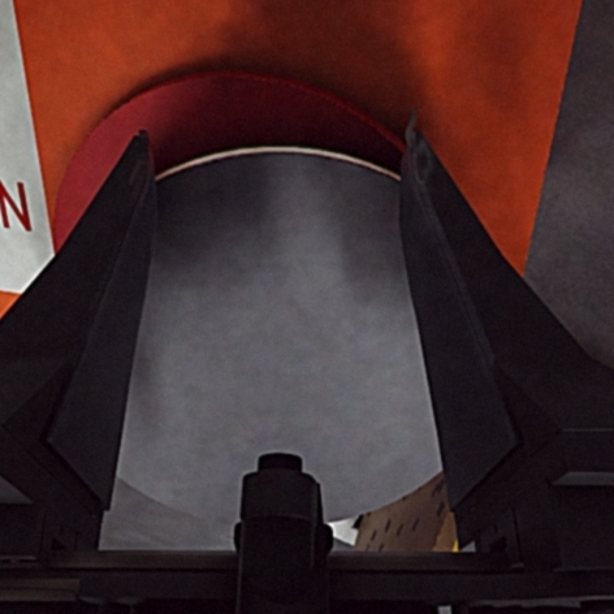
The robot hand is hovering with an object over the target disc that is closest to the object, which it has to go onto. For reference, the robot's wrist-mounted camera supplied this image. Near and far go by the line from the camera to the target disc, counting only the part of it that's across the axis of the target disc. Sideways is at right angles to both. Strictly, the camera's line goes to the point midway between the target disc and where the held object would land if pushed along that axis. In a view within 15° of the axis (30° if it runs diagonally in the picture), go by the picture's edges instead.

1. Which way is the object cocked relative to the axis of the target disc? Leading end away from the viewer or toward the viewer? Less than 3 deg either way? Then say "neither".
away
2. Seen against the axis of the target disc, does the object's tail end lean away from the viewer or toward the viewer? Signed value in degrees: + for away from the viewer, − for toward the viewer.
-6
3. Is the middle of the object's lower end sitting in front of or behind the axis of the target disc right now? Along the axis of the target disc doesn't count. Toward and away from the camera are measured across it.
behind
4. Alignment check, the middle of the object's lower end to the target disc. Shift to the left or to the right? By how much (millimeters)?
left, 15 mm
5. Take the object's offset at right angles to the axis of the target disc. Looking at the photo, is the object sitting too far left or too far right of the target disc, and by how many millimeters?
Too far right, 15 mm
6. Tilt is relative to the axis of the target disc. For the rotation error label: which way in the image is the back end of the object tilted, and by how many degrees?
Right, 12°
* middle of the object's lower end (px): [276, 355]
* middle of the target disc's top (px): [245, 285]
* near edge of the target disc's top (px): [323, 96]
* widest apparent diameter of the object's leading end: 444 px
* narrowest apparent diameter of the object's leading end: 367 px
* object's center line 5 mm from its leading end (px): [276, 367]
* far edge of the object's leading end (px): [210, 504]
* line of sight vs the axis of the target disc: 35 deg
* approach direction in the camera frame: [0.23, -0.49, 0.84]
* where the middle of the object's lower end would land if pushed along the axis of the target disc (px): [289, 321]
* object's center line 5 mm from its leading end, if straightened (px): [272, 367]
